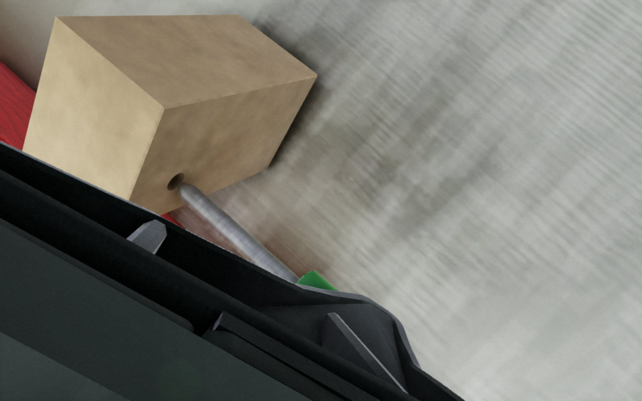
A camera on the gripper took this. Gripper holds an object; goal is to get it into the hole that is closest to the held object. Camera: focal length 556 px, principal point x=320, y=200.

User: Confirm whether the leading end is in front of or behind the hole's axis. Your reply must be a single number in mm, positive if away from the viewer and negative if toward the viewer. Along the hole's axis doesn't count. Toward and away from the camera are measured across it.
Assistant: 3.3
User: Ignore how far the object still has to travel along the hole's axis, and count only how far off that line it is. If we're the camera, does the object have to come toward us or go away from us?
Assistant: toward us
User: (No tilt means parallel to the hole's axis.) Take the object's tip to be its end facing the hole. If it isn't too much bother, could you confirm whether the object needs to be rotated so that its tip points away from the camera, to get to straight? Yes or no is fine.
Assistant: No
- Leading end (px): x=180, y=185
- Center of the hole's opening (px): x=175, y=181
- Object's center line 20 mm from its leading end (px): x=226, y=226
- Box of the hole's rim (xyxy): [167, 172, 184, 190]
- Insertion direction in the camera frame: [-0.76, -0.62, 0.21]
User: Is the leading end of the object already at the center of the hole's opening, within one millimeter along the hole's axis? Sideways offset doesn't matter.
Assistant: Yes
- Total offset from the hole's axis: 3.3 mm
